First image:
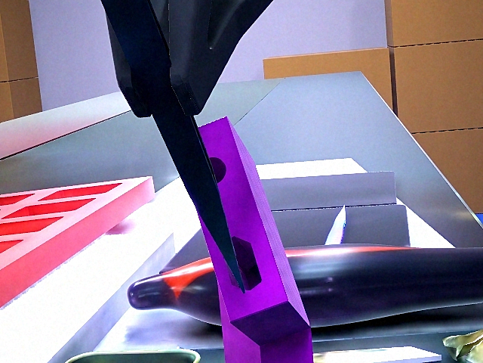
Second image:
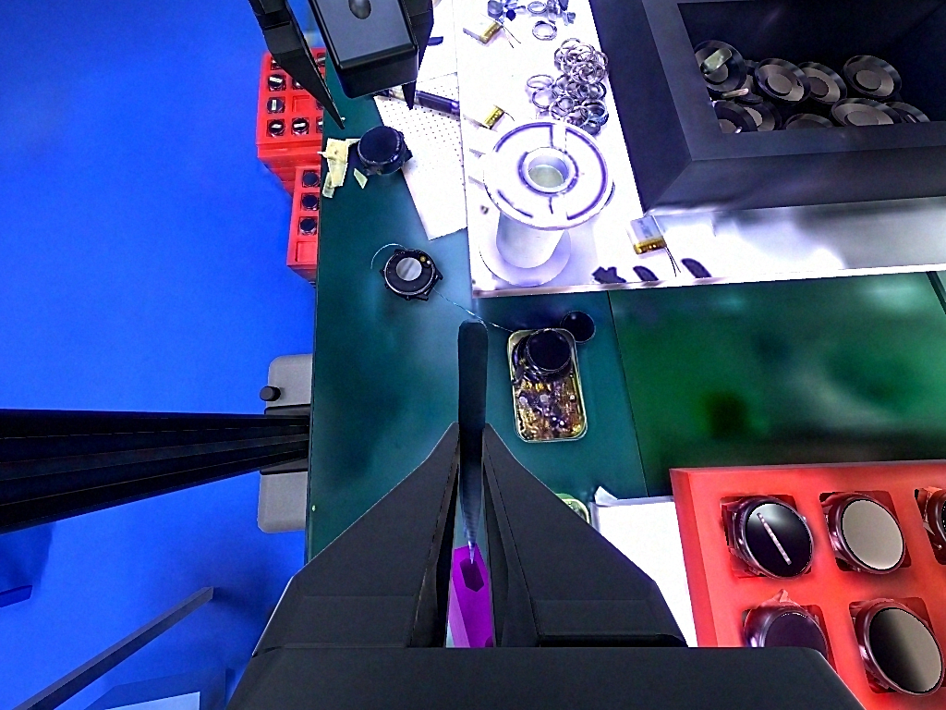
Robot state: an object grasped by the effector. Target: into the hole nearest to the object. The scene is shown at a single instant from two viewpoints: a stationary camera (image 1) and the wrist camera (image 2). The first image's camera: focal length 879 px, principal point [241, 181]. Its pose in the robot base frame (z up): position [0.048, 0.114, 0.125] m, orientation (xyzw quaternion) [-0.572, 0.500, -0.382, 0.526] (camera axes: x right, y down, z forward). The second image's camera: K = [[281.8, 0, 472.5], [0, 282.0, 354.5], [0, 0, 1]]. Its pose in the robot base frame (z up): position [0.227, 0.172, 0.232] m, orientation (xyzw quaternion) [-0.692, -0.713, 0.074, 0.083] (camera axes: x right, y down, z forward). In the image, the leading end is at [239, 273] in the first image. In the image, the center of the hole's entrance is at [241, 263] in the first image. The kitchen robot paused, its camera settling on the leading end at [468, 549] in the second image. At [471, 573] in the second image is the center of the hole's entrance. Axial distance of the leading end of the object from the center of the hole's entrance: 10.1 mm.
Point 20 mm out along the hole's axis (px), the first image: [225, 246]
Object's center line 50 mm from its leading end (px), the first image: [200, 178]
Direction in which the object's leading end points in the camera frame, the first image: [0.20, 0.57, 0.80]
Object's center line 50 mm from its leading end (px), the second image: [469, 496]
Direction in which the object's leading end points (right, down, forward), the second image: [-0.02, 0.85, 0.53]
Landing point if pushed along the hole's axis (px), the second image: [467, 562]
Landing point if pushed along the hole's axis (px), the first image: [246, 281]
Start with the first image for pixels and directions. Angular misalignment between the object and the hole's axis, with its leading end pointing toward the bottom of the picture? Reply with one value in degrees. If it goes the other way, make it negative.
15
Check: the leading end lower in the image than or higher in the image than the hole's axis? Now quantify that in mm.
Lower, 6.0 mm
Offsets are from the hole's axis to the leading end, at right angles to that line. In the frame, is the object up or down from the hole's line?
It's down from the line in the frame.
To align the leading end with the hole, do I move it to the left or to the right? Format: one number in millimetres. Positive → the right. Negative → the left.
-1.9
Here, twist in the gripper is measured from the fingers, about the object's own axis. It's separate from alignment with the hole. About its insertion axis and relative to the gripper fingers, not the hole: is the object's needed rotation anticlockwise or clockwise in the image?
clockwise
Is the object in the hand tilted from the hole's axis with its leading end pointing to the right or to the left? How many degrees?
Left, 1°
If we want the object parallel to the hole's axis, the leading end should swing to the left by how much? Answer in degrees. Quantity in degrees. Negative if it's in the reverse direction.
-1
